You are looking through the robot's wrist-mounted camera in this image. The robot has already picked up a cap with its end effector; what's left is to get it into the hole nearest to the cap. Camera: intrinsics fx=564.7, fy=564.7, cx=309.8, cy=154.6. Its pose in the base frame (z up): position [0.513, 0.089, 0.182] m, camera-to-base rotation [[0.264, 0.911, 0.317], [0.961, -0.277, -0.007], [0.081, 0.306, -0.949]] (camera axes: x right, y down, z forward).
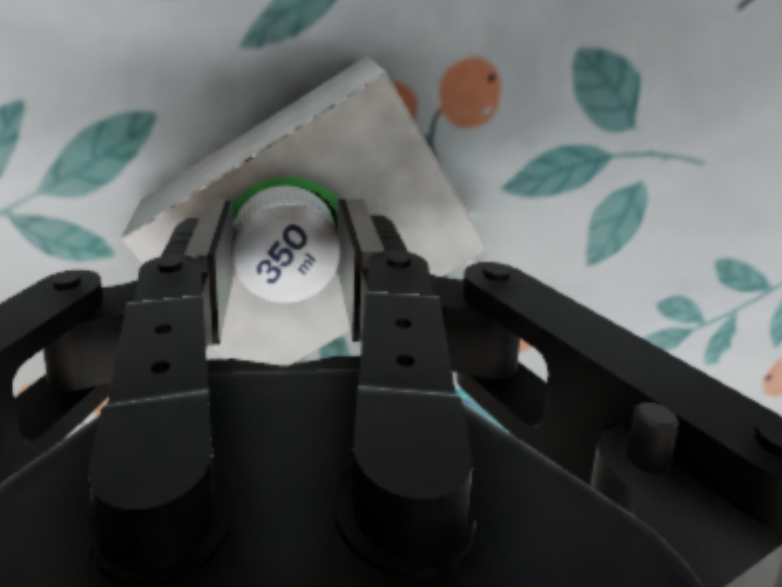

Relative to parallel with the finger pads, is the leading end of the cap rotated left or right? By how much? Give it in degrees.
3° left

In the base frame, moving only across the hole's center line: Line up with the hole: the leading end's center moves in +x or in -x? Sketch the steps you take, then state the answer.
Move right ≈ 0.7 mm, along [0.20, 0.98, 0.00]
Move away from the camera ≈ 2.5 mm, along [0.98, -0.20, 0.00]
x: 0.7 × 0.2 + 2.5 × 0.98 = 2.6 mm
=> +x

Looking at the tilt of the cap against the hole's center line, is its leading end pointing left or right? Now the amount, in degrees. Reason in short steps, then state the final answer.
Leading end at (284, 233)
10 mm back along its center line: (286, 248)
If it were straight, that would be at (285, 249)
The difference has a component of 0.5 px right
At about 3.66 px/mm, that's 0.5 / 3.66 = 0.1 mm
Its back end leans asin(0.1 / 10) = 1° that way, so its leading end points left
=> 1° left

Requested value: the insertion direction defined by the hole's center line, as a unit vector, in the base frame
[0.00, 0.00, -1.00]

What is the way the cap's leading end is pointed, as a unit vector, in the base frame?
[0.03, -0.02, -1.00]

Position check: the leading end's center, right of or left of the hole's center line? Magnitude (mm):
0.7 mm left

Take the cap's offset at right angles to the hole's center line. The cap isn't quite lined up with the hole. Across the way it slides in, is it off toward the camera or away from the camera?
toward

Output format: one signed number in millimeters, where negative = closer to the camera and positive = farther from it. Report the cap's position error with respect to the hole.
-2.5

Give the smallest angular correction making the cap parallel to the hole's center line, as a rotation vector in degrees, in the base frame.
[1, 2, 0]

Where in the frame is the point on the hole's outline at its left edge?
(231, 242)

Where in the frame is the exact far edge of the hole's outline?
(291, 285)

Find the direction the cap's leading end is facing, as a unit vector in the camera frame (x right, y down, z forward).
[-0.09, -0.27, 0.96]

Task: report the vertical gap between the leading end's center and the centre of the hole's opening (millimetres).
2.3

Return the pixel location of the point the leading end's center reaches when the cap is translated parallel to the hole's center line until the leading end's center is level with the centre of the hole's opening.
(283, 230)

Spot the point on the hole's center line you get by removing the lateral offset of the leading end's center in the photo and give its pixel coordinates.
(287, 240)

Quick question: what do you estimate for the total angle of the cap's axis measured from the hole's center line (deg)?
2
